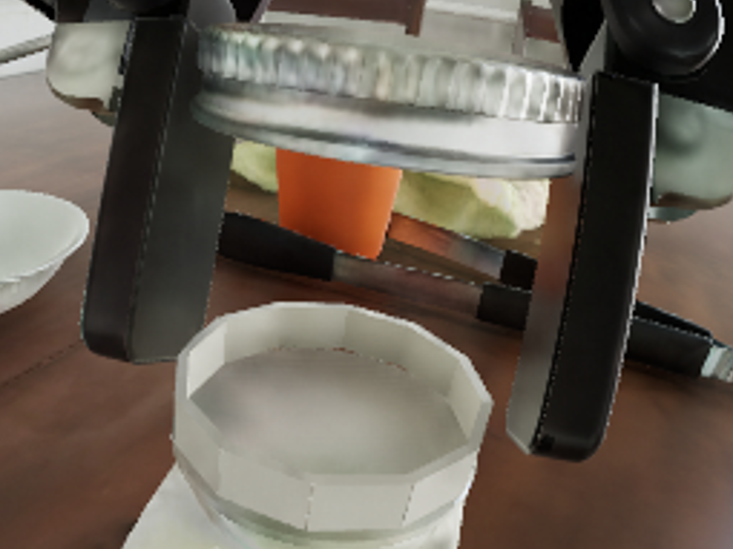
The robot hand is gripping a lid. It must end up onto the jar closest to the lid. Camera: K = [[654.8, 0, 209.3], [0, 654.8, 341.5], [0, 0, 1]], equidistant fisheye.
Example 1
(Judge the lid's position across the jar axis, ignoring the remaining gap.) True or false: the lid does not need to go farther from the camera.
True
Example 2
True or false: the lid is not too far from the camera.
False
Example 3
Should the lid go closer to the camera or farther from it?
Closer
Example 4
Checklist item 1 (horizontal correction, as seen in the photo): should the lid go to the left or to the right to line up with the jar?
Left
